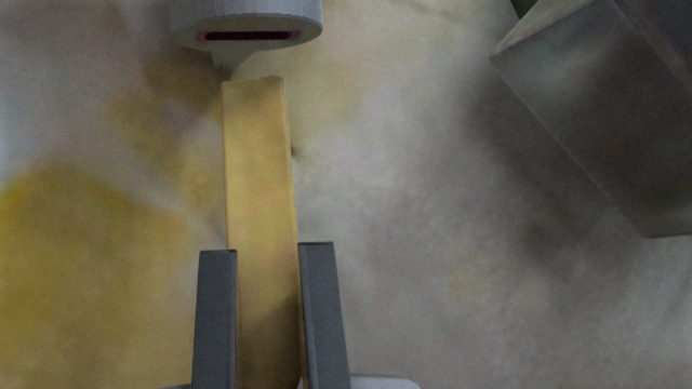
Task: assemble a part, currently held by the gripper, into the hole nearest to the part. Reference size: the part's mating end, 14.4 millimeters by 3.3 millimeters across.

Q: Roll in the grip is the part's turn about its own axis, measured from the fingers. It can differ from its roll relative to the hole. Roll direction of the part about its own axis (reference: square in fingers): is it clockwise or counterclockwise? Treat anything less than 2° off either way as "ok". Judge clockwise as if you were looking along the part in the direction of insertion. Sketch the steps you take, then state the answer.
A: Across its leading end, its midline runs from (220, 82) to (283, 76)
Square in the fingers, that would run from (220, 80) to (283, 77)
So it's rolled about 6° counterclockwise
Answer: Counterclockwise
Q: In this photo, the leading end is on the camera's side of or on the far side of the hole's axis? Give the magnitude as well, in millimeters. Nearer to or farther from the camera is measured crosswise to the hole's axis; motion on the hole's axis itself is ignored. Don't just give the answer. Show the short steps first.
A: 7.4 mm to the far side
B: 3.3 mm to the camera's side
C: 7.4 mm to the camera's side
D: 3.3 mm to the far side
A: Leading end at (252, 79), hole at (248, 35)
Gap along the axis ≈ 8.5 mm
Pushed straight in, it lands at (249, 39)
Its miss has a component of 3.7 px away from the camera
Scale that way ≈ 1.12 px/mm
Offset = 3.7 / 1.12 = 3.3 mm
Answer: D
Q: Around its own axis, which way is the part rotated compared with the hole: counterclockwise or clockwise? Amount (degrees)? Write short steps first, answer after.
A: Across its leading end, its midline runs from (220, 82) to (283, 76)
Matched to the hole, that would run from (220, 78) to (283, 80)
So it's rolled about 17° counterclockwise
Answer: Counterclockwise, 17°
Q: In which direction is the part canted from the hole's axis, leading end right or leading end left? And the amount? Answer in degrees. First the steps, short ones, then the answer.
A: Leading end at (252, 79)
50 mm back along its center line: (267, 314)
If it were straight, that would be at (269, 316)
The difference has a component of 1.5 px left
At about 4.99 px/mm, that's 1.5 / 4.99 = 0.3 mm
Its tail end leans asin(0.3 / 50) = 0° that way
Answer: 0°
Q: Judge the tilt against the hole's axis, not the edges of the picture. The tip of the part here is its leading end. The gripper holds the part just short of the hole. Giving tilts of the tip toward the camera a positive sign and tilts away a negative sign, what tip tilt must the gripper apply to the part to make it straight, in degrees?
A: +14°
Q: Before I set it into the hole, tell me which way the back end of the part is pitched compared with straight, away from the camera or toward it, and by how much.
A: Toward the camera by 14°
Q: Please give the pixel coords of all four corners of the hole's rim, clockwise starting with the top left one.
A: (207, 31), (294, 31), (287, 39), (203, 40)
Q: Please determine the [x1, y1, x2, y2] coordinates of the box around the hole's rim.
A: [203, 31, 294, 40]
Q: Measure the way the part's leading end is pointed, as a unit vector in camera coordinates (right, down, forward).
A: [-0.09, -0.95, 0.29]
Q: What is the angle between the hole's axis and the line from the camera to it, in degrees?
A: 76°
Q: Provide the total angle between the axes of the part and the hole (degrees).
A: 14°
